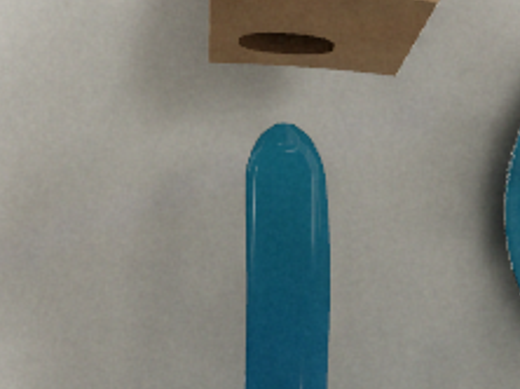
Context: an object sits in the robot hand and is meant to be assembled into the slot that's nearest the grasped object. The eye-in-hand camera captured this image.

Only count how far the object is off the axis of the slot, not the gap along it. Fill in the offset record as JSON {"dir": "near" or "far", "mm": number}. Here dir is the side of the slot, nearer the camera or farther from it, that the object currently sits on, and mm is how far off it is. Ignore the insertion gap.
{"dir": "far", "mm": 3.3}
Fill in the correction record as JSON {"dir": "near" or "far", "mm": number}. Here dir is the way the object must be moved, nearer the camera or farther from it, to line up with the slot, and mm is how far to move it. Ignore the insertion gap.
{"dir": "near", "mm": 3.3}
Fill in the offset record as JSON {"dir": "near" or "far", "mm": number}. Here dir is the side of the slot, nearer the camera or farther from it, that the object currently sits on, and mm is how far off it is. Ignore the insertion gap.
{"dir": "far", "mm": 3.3}
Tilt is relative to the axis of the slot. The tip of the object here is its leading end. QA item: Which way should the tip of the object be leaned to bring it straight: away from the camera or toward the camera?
The tip should be leaned 5° away from the camera.
